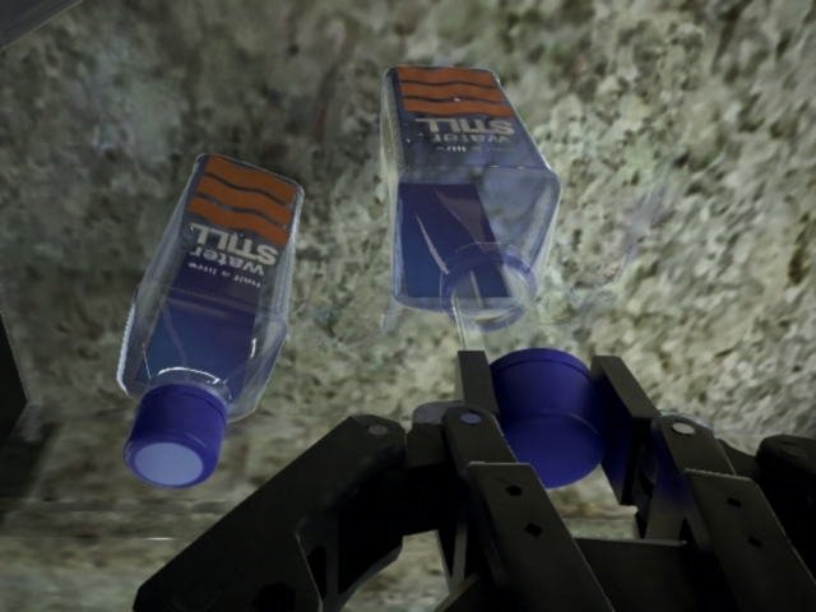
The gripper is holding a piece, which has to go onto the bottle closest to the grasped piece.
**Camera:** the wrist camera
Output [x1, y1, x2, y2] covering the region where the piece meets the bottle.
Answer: [360, 250, 610, 500]
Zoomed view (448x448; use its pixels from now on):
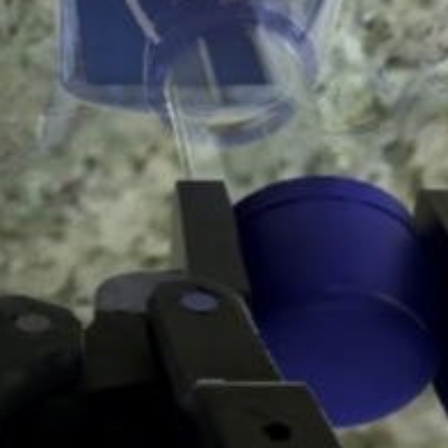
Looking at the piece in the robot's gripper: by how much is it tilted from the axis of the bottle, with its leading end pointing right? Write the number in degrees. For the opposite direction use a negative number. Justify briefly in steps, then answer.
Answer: Leading end at [312, 251]
20 mm back along its center line: [328, 358]
If it were straight, that would be at [347, 354]
The difference has a component of 18.6 px left
At about 7.31 px/mm, that's 18.6 / 7.31 = 2.5 mm
Its tail end leans asin(2.5 / 20) = 7° that way, so its leading end points right
Answer: 7
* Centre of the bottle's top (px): [254, 151]
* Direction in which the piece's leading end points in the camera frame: [0.05, -0.63, 0.77]
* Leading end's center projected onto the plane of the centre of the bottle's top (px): [277, 146]
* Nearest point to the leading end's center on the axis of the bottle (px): [286, 256]
